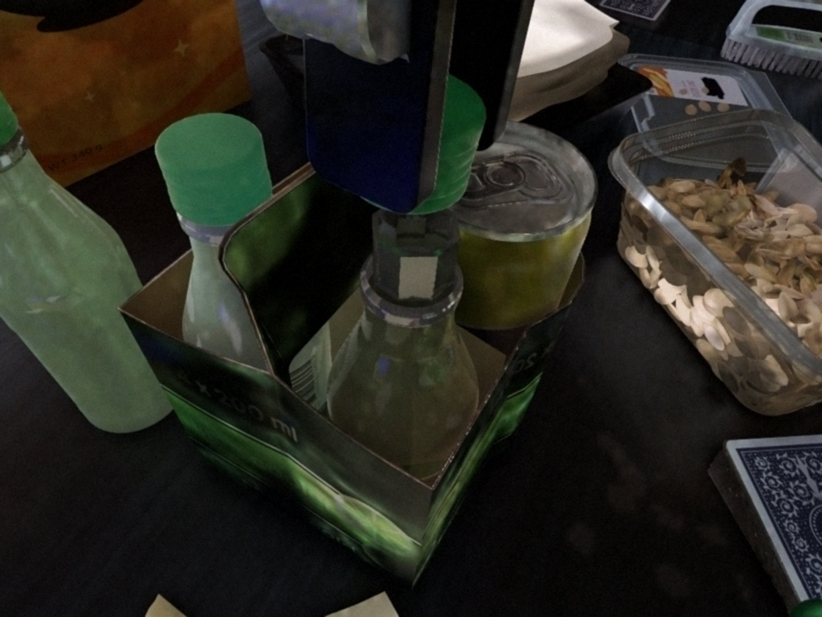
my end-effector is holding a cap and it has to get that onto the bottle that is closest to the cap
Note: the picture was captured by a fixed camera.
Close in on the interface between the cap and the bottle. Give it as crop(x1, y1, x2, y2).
crop(260, 130, 490, 360)
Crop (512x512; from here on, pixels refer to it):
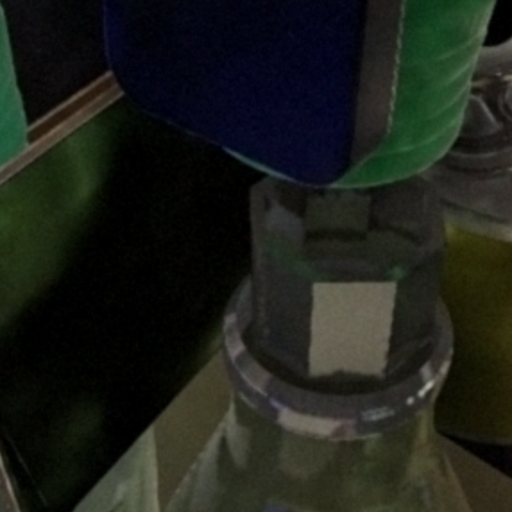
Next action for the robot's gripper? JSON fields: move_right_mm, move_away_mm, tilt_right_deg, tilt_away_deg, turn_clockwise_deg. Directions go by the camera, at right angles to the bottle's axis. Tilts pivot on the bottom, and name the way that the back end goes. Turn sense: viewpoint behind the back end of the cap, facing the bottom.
{"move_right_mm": 3.6, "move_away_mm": 0.9, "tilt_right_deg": -7, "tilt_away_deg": -2, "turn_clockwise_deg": 0}
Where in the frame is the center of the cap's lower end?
[316, 106]
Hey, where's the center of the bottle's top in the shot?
[347, 214]
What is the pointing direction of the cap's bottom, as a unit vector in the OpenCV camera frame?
[-0.18, 0.65, 0.74]
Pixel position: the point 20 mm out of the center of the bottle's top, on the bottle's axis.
[361, 42]
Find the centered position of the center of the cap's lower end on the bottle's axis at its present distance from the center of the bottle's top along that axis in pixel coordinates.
[356, 102]
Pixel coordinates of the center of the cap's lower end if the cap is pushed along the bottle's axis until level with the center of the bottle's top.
[311, 217]
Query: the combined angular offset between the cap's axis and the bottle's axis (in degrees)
8°
